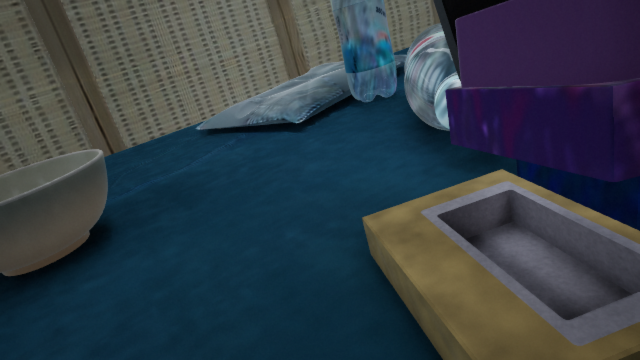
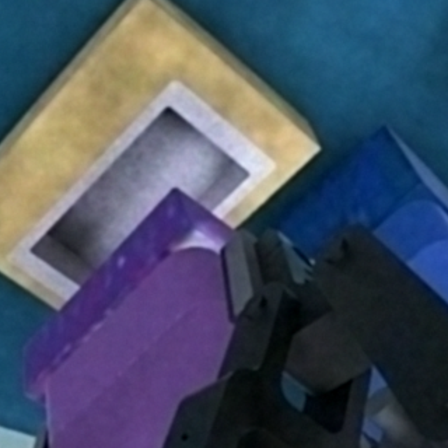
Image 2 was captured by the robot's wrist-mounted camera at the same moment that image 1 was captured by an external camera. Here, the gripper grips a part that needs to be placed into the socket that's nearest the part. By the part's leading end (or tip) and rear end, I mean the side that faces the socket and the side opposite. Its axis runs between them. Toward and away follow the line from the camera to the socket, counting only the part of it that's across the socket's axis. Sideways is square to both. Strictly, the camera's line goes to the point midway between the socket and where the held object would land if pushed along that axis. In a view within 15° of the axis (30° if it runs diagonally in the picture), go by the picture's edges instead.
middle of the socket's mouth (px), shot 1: (531, 238)
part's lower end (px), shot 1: (559, 145)
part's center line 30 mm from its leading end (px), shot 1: (555, 31)
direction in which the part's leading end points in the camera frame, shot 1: [0.19, 0.95, 0.25]
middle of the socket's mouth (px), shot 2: (136, 213)
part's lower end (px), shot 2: (139, 301)
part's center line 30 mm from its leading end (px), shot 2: (157, 376)
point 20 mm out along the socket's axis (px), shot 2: (136, 251)
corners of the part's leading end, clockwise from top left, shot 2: (174, 185), (261, 249), (109, 397), (22, 349)
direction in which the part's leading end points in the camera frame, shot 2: [-0.08, -0.48, 0.87]
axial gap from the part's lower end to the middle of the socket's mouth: 30.9 mm
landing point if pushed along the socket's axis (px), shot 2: (140, 238)
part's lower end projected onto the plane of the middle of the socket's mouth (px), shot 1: (562, 240)

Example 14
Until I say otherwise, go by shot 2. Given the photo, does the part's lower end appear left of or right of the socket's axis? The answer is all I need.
right

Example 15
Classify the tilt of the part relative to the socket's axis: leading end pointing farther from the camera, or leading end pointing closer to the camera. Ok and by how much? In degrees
farther, 1°

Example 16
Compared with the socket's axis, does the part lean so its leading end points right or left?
left

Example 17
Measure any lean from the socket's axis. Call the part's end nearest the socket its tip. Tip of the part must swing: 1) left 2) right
2

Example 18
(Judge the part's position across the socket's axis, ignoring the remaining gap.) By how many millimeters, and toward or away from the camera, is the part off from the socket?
8.4 mm away from the camera.

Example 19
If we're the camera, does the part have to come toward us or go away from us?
toward us

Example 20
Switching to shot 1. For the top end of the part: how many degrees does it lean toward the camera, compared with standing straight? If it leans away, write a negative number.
-8°

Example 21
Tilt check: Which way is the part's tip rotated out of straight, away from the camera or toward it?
The tip is rotated 8° toward the camera.
